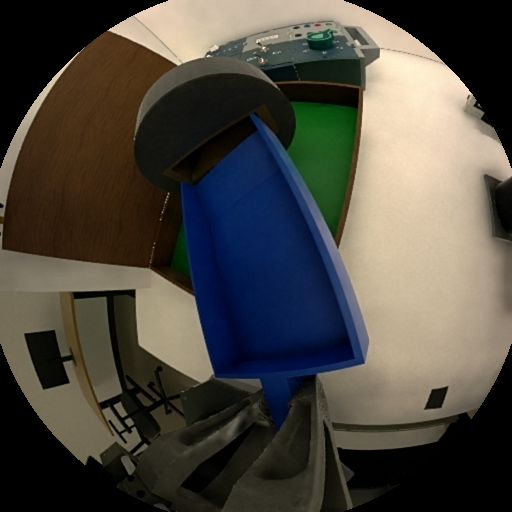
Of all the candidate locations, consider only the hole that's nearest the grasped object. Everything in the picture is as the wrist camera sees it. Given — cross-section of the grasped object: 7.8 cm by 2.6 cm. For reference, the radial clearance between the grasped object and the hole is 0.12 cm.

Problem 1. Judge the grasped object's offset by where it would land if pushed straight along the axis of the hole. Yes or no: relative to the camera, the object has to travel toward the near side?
No
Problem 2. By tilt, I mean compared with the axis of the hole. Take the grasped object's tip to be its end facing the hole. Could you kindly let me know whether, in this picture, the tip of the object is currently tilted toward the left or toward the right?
The tip is tilted toward the right.
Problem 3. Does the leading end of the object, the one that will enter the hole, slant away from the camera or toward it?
away
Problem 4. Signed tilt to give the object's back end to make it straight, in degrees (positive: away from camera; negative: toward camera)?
+9°
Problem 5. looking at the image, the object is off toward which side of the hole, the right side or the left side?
the right side
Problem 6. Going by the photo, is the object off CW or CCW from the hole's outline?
It's off 11° CCW.
